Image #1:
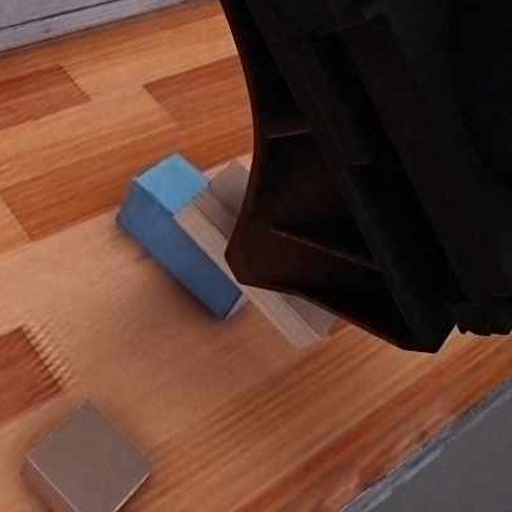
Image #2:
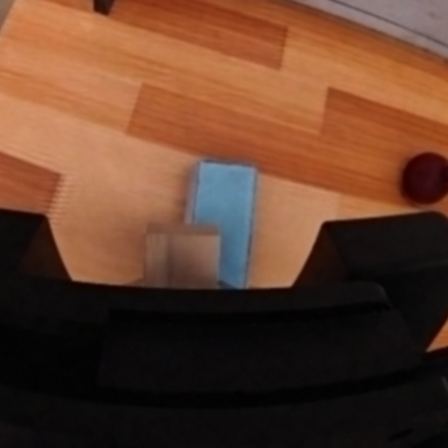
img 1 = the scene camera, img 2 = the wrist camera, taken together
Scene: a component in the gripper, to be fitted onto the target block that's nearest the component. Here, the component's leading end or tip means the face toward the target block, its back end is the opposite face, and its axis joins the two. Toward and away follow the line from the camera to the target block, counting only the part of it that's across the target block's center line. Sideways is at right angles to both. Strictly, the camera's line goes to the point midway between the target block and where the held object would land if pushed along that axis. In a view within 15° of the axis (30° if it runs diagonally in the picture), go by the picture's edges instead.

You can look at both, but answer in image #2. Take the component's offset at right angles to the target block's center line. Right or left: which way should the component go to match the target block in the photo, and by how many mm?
Right, 21.0 mm
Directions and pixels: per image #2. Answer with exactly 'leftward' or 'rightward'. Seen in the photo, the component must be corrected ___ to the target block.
rightward
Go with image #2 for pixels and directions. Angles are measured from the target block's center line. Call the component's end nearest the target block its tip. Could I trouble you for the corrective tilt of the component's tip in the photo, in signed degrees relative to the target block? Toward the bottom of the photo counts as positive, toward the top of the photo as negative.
+15°
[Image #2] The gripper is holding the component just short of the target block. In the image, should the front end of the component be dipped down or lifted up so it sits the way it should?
down
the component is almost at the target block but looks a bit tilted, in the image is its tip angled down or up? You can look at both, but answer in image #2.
its tip is angled up.
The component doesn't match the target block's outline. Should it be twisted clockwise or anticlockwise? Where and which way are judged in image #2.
clockwise
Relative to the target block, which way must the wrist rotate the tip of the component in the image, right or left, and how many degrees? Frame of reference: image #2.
Left, 8 degrees
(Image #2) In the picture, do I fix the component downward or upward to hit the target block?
Fix it upward in the picture.
